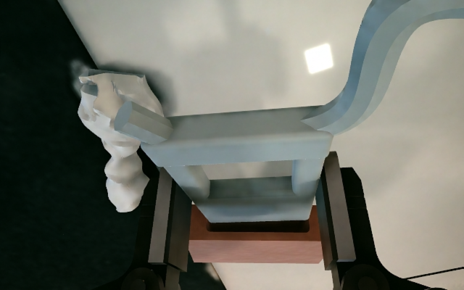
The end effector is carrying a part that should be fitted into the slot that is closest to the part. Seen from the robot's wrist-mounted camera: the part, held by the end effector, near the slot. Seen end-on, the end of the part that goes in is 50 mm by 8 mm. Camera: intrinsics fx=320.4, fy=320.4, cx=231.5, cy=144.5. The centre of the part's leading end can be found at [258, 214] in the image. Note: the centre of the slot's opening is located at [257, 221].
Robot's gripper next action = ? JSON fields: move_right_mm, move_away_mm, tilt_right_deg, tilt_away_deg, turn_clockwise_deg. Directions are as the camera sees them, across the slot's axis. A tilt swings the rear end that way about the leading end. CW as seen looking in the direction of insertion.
{"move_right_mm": 0.3, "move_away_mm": -1.8, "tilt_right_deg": 6, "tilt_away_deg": 8, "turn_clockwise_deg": 0}
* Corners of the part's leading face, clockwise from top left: [209, 208], [307, 204], [309, 220], [209, 223]
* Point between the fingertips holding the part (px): [249, 175]
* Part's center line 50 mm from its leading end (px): [248, 178]
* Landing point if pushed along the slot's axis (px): [257, 218]
